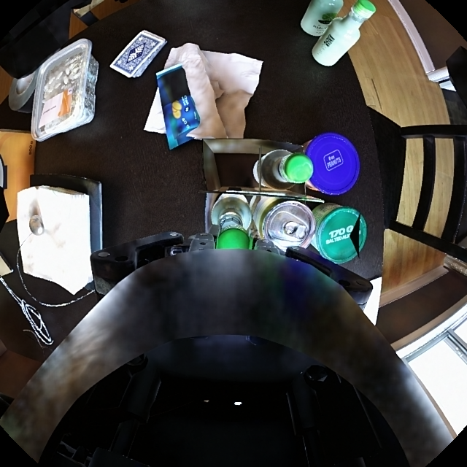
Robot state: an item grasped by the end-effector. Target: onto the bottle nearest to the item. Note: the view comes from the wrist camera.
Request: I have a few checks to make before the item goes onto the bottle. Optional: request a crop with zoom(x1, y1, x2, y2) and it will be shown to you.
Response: zoom(170, 190, 270, 290)
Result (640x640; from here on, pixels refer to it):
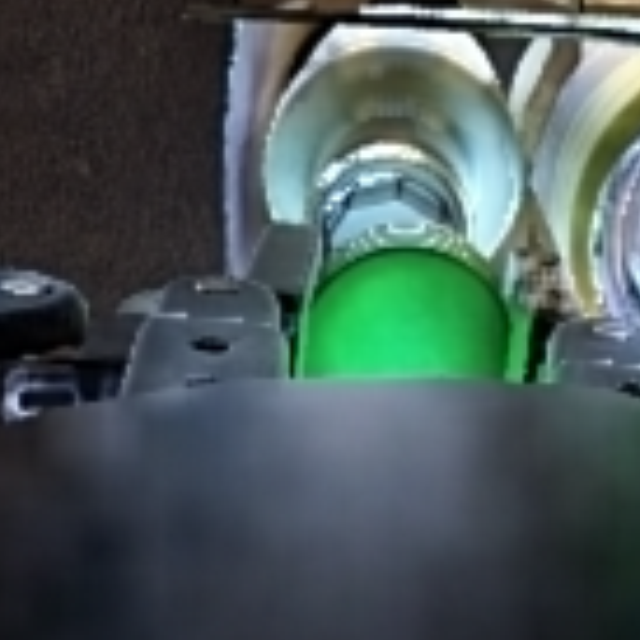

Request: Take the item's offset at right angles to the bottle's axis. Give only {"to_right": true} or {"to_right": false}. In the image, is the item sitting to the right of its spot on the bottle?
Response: {"to_right": true}

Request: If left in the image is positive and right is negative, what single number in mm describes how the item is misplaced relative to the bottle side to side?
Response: -2.7 mm

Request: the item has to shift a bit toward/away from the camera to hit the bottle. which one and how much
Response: toward, 5.0 mm

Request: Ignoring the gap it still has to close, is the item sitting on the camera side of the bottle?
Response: No

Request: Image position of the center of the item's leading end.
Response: (405, 315)

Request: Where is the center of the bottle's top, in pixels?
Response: (387, 265)

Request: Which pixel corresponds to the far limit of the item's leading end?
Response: (401, 409)

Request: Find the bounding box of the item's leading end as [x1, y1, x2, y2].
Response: [307, 218, 504, 409]

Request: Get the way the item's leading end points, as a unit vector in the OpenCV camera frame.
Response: [0.00, -0.21, 0.98]

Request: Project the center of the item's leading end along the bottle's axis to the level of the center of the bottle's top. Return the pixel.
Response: (406, 302)

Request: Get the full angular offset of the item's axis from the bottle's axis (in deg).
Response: 3 degrees
